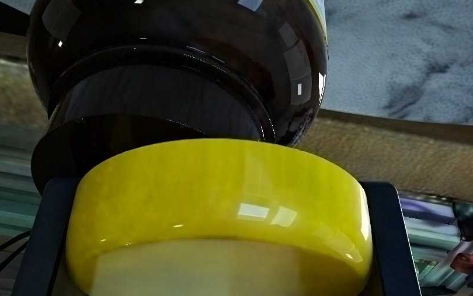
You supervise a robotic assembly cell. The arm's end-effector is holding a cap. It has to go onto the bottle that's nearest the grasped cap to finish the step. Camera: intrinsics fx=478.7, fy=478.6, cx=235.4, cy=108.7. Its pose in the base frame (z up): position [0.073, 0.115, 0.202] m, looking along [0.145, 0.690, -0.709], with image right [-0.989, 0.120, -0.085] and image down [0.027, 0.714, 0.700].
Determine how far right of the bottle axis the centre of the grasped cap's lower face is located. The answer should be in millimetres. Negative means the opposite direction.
16.0
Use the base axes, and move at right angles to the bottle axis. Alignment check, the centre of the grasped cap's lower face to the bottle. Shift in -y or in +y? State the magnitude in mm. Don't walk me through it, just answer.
1.1 mm +y
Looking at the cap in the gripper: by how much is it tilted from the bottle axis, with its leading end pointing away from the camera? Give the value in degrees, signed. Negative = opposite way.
-9
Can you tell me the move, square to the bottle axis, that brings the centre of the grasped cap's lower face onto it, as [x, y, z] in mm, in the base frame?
[17.1, 1.1, 0.0]
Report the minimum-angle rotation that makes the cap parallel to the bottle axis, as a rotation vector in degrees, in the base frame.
[10, 3, 0]
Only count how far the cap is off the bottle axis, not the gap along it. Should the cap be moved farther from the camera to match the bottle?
Yes
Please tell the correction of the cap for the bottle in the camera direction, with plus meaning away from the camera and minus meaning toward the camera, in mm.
+6.2 mm
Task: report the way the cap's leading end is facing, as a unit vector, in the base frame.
[0.05, -0.17, -0.98]
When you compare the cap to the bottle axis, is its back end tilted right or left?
right
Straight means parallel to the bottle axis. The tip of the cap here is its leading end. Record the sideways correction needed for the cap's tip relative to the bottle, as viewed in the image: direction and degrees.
Right, 6°
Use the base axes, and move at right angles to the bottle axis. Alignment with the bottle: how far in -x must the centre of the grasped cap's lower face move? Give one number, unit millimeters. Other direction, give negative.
-17.1
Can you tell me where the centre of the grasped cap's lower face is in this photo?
(221, 212)
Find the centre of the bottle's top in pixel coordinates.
(146, 195)
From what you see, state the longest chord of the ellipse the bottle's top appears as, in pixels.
235
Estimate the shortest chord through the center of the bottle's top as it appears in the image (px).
131
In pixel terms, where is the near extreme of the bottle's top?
(153, 116)
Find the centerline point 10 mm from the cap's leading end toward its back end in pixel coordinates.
(220, 263)
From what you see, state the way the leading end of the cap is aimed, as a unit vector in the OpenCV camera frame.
[0.02, -0.81, 0.59]
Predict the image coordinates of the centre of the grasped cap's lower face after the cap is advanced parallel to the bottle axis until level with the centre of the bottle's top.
(224, 192)
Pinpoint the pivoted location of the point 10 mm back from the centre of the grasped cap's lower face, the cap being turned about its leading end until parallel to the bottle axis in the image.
(216, 259)
